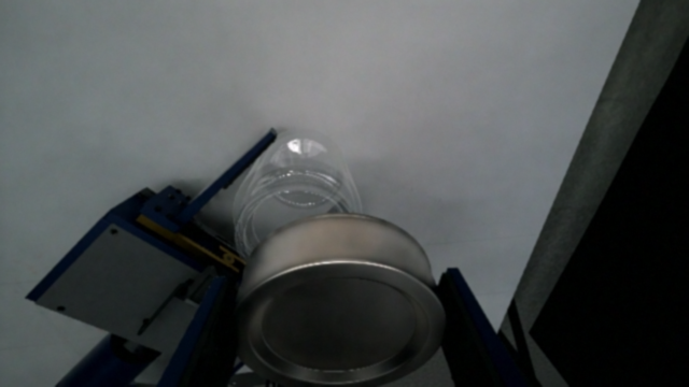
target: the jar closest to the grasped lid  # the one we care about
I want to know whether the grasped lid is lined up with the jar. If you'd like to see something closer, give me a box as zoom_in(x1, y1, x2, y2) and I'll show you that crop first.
zoom_in(170, 17, 540, 387)
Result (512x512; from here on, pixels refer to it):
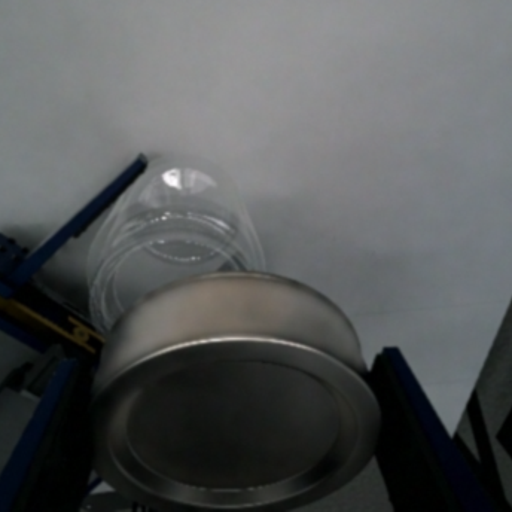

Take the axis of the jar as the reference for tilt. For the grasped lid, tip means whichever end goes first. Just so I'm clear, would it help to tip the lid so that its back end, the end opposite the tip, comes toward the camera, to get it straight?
Yes

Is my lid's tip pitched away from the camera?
No.

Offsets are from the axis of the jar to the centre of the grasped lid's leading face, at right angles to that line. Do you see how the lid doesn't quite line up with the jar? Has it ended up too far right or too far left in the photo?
It's ended up too far right.

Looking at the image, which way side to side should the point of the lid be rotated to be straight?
Left

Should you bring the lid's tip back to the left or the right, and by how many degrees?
The left, 4.2°
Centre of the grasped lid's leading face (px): (233, 375)
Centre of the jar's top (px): (176, 313)
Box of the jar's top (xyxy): [89, 238, 258, 372]
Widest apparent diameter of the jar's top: 169 px
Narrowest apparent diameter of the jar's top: 133 px
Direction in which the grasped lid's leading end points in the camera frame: [-0.04, -0.48, 0.88]
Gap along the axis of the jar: 30.7 mm
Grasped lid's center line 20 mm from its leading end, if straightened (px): (241, 443)
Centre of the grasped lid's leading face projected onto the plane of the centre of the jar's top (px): (225, 309)
